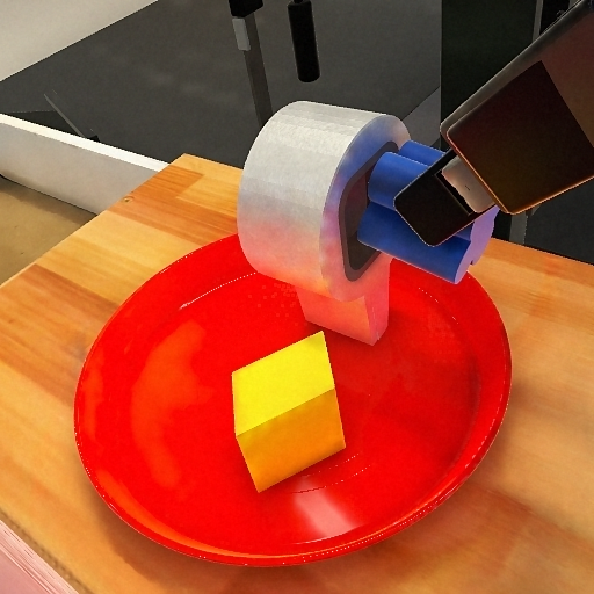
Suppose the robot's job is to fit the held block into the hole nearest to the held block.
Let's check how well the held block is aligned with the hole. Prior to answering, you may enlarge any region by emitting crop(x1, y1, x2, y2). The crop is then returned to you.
crop(280, 60, 570, 350)
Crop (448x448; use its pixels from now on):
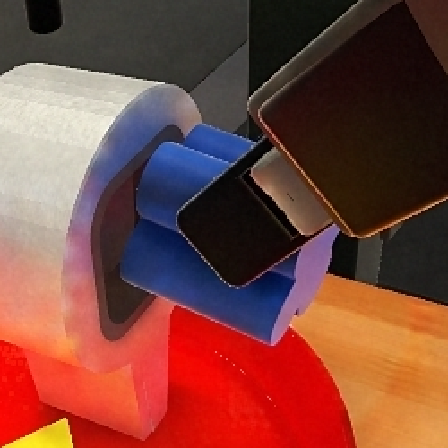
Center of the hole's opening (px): (143, 235)
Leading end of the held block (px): (163, 202)
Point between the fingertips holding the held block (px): (242, 212)
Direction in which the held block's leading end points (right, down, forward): [-0.82, -0.42, 0.39]
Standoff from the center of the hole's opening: 5 mm
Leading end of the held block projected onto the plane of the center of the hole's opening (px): (146, 198)
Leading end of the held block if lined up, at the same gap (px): (160, 239)
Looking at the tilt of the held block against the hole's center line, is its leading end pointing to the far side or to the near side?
Near side
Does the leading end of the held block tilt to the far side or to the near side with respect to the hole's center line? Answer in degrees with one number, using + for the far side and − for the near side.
-5
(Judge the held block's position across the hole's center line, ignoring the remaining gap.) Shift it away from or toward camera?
Away
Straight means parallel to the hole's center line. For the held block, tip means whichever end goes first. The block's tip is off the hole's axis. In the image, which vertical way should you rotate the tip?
Down
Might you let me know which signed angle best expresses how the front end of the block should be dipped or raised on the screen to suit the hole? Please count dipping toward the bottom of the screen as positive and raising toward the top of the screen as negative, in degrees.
+8°
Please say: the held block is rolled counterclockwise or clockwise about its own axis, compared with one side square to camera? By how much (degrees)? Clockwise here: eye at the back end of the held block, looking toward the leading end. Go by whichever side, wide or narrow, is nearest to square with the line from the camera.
25° counterclockwise
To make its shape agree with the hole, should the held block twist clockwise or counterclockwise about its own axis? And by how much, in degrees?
15° counterclockwise
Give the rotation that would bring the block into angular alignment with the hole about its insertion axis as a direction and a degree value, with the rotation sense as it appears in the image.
anticlockwise 15 deg
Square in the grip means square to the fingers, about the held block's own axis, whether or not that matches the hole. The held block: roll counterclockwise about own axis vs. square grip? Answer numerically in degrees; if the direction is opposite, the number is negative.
-8
